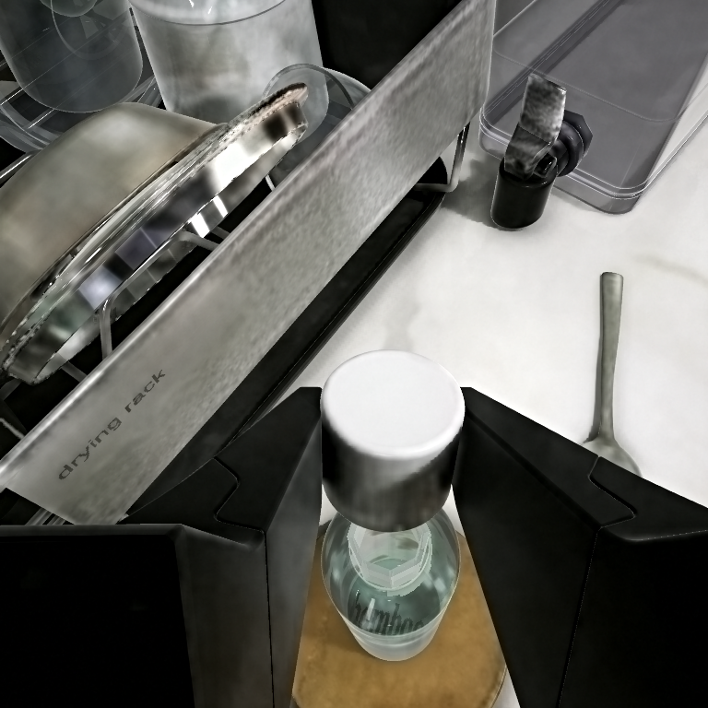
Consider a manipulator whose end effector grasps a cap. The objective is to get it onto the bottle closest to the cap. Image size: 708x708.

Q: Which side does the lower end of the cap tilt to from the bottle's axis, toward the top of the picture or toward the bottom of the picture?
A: Down
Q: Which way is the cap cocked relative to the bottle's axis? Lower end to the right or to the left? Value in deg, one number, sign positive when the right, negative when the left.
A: -4
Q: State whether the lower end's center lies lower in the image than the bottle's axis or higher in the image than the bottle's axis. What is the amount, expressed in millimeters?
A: 3.7 mm higher
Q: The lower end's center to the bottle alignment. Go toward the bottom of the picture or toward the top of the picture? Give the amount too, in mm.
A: 3.7 mm down
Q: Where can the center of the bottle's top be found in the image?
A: (388, 533)
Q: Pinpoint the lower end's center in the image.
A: (386, 475)
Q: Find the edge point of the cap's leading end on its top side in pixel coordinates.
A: (383, 424)
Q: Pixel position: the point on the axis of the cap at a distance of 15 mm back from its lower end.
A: (390, 421)
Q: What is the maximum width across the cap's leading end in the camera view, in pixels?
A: 129
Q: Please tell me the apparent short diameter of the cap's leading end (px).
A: 108
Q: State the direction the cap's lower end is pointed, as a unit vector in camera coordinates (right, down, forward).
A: [-0.01, 0.72, 0.70]
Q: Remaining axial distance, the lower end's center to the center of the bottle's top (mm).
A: Hard to tell when looking along the axis: probably 23 to 38 mm. A look from the side would help.
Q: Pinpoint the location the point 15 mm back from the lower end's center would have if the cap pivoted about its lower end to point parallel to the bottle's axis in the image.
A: (384, 445)
